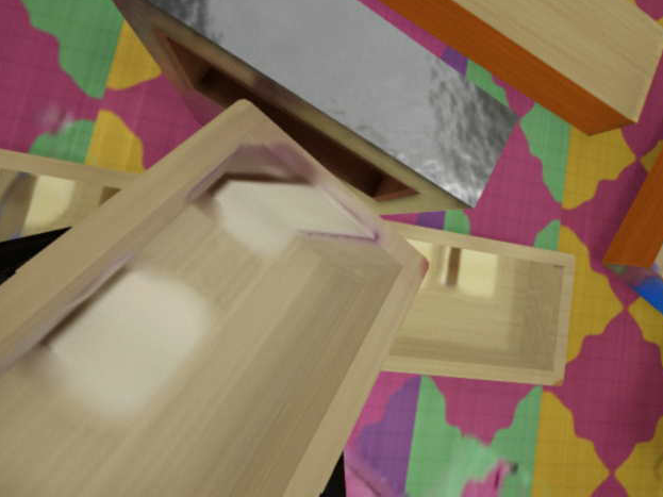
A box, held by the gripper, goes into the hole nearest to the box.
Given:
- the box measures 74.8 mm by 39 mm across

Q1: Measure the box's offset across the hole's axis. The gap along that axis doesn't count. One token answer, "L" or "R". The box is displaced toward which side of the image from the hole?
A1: R
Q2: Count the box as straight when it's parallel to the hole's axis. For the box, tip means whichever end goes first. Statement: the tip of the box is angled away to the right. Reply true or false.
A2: true
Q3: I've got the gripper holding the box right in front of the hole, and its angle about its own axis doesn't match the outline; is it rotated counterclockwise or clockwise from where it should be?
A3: It's rotated 3° clockwise from where it should be.
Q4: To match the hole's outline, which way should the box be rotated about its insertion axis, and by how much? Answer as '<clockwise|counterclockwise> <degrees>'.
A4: counterclockwise 3
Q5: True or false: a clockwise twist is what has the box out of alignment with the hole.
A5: True
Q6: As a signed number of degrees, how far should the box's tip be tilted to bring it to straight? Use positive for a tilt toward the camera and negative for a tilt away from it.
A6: +25°
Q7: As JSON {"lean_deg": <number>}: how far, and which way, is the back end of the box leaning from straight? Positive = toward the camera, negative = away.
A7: {"lean_deg": 25}
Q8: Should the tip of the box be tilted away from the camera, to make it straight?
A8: No
